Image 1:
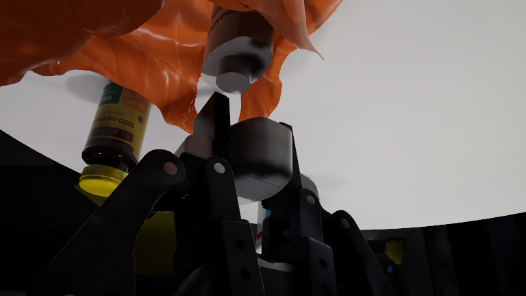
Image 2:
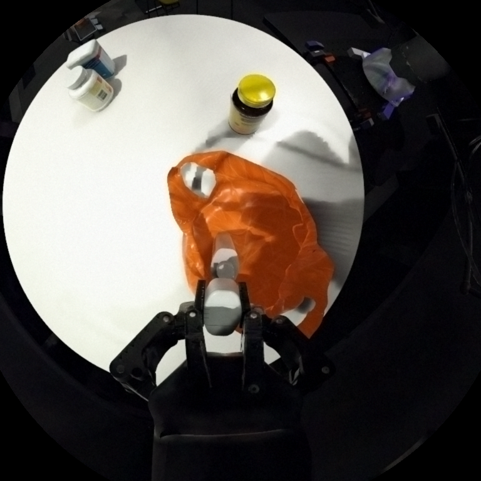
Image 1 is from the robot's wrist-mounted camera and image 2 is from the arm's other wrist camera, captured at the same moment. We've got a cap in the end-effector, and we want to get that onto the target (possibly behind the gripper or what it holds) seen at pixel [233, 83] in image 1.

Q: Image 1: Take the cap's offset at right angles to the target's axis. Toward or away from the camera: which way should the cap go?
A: Away from the camera
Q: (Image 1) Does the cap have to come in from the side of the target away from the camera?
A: No
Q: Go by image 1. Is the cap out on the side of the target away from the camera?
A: No
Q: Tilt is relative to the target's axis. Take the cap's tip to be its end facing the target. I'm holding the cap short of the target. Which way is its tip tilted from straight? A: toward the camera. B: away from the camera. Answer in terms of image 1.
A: B
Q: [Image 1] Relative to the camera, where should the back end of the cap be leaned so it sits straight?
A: Away from the camera
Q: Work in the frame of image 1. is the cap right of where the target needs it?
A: yes
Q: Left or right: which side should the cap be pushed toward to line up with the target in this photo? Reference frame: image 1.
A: left
